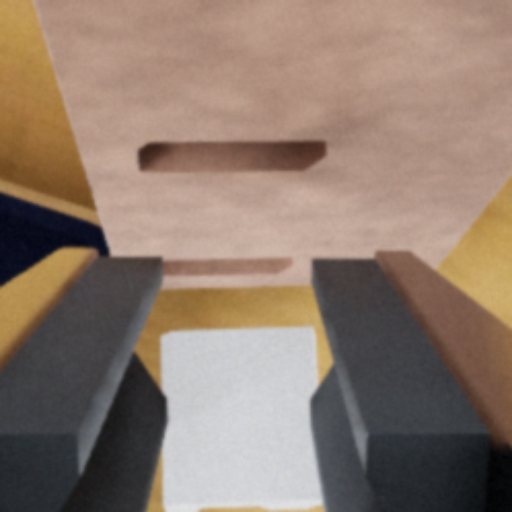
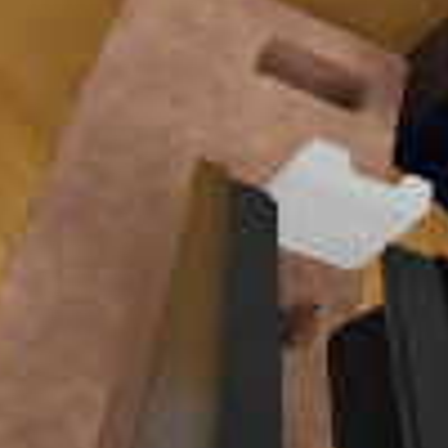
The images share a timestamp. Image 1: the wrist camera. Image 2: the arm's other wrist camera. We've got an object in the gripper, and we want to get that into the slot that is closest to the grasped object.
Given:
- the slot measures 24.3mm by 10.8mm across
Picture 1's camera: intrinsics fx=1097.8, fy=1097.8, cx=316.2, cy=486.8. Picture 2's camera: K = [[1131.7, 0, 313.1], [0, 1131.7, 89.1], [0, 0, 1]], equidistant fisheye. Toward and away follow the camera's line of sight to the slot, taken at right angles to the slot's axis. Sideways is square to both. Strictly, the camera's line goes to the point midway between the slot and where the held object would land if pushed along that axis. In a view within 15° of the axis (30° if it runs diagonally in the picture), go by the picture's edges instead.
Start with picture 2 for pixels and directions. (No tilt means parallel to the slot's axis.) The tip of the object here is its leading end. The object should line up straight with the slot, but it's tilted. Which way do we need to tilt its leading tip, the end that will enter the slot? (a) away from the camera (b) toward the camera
b
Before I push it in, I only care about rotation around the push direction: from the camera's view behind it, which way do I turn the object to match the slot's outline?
Clockwise
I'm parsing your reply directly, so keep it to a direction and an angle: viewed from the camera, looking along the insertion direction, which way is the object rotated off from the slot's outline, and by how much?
counterclockwise 4°
